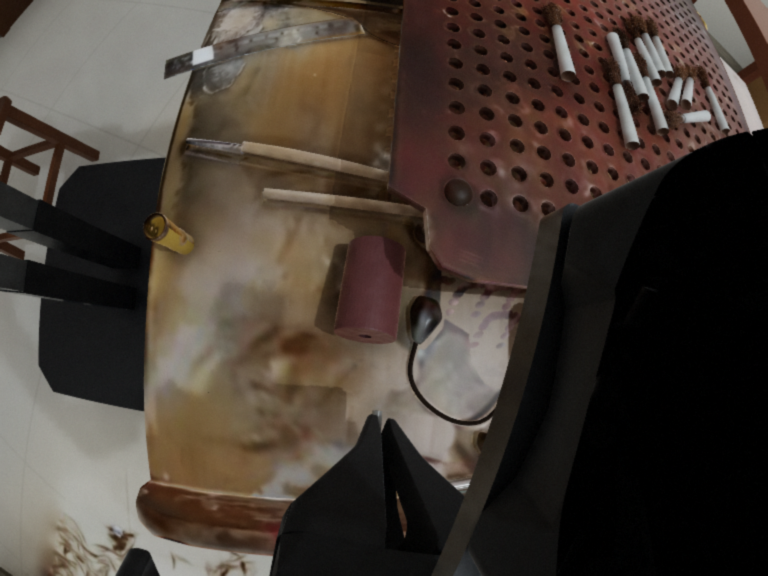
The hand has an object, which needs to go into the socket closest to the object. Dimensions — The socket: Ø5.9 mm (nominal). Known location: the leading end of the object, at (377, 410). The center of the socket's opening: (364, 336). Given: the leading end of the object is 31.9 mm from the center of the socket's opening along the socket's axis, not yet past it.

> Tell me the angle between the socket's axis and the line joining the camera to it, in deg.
77°

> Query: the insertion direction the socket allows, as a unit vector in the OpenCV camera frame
[0.12, -0.93, 0.36]

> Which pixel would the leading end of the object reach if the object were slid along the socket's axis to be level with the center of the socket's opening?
(386, 334)

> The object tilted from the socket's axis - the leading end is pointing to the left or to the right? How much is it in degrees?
Left, 2°

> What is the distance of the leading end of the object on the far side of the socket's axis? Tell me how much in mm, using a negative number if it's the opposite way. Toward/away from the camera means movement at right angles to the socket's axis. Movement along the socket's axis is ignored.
-8

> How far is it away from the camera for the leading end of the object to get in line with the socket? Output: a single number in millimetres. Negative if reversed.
8

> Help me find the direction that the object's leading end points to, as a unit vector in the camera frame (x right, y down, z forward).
[0.09, -0.95, 0.31]

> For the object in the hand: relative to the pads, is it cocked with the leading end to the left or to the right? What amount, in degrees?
Can't tell exactly from this view: somewhere between 38° left and 19° right. A closer look or another angle would help.

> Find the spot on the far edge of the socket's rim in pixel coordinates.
(364, 337)

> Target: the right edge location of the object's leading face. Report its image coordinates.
(382, 411)

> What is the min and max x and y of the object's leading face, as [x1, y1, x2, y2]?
[372, 410, 382, 411]
